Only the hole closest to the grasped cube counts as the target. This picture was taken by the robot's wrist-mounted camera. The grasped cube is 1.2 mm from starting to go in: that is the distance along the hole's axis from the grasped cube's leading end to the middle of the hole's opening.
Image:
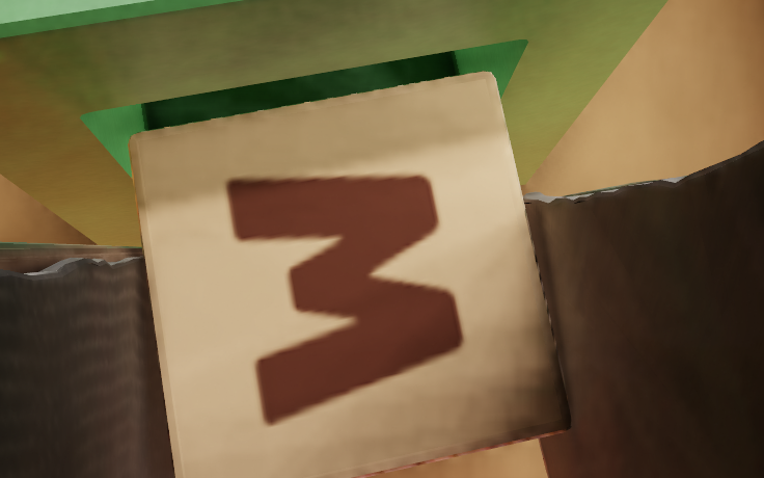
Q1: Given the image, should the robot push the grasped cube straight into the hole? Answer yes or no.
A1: No. Twist the grasped cube 3° clockwise, as seen from its tail end. Then slide it straight in.
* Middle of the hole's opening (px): (317, 136)
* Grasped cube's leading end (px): (324, 146)
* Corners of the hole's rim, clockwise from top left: (76, 114), (530, 37), (475, 150), (158, 209)
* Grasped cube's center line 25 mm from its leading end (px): (373, 411)
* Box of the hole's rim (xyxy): [76, 37, 530, 209]
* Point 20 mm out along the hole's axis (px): (357, 343)
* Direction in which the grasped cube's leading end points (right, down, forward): [-0.21, -0.95, 0.23]
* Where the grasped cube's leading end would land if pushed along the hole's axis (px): (322, 134)
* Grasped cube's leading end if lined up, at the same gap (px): (319, 147)
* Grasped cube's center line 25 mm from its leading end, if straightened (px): (376, 410)
